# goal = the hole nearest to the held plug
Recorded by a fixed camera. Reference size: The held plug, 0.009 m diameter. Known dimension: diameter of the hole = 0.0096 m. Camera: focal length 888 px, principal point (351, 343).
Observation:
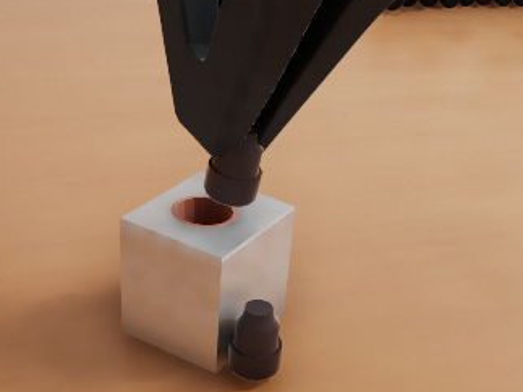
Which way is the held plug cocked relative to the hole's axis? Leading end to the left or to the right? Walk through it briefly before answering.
Leading end at (229, 196)
10 mm back along its center line: (240, 143)
If it were straight, that would be at (232, 141)
The difference has a component of 8.6 px to the right
At about 6.17 px/mm, that's 8.6 / 6.17 = 1.4 mm
Its tail end leans asin(1.4 / 10) = 8° that way, so its leading end points to the left
Answer: left
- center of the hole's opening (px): (204, 210)
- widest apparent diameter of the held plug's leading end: 54 px
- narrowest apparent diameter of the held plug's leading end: 26 px
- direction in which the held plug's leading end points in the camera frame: [-0.27, 0.76, 0.59]
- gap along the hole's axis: 3.3 mm
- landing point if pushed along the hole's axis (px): (228, 213)
